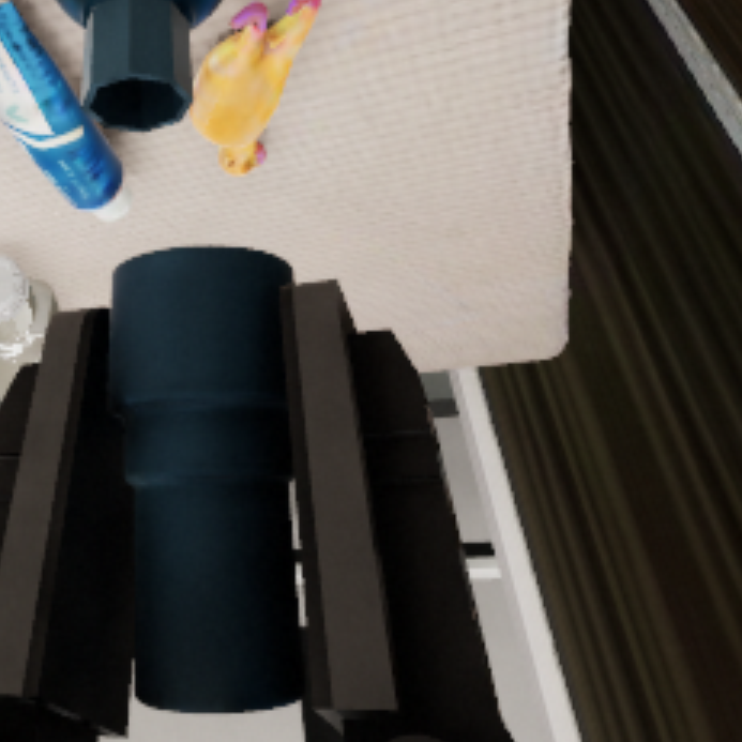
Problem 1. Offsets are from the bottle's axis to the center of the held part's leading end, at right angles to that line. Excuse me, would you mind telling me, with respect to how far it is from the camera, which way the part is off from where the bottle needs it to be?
Too near the camera
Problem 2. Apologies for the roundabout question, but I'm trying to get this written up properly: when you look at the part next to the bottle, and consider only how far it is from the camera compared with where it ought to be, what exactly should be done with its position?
Move it farther from the camera
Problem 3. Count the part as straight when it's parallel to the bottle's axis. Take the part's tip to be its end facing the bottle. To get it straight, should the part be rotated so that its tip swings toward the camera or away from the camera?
Away from the camera
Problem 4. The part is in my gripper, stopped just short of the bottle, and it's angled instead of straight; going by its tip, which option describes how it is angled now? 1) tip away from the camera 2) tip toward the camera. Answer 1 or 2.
2
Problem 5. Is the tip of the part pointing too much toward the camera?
Yes
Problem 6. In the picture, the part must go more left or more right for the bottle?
More left
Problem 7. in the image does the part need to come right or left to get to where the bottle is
left
